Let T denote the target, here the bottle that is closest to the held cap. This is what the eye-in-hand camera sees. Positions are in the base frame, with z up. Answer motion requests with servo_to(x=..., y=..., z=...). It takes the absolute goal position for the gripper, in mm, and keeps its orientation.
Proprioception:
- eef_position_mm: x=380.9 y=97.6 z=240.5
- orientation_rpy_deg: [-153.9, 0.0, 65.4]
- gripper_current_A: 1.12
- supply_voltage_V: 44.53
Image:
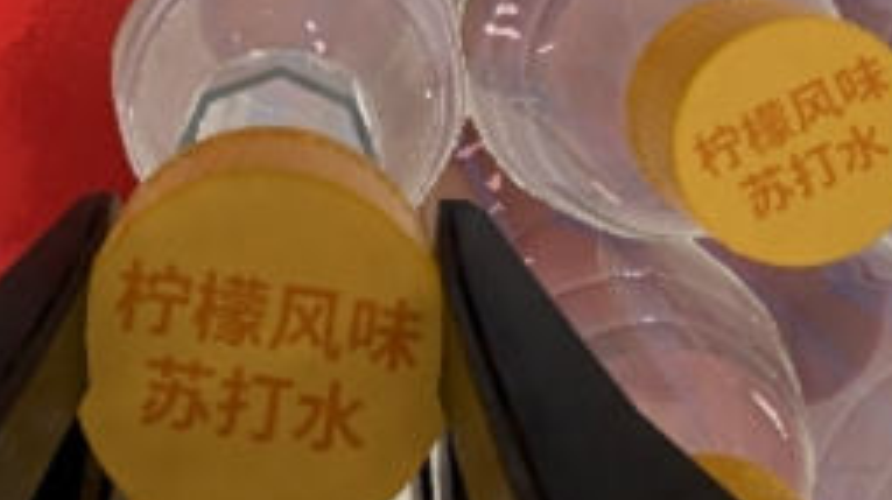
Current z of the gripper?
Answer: 240.5

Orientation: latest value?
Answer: [-153.9, 0.0, 65.4]

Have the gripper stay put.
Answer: servo_to(x=380.9, y=97.6, z=240.5)
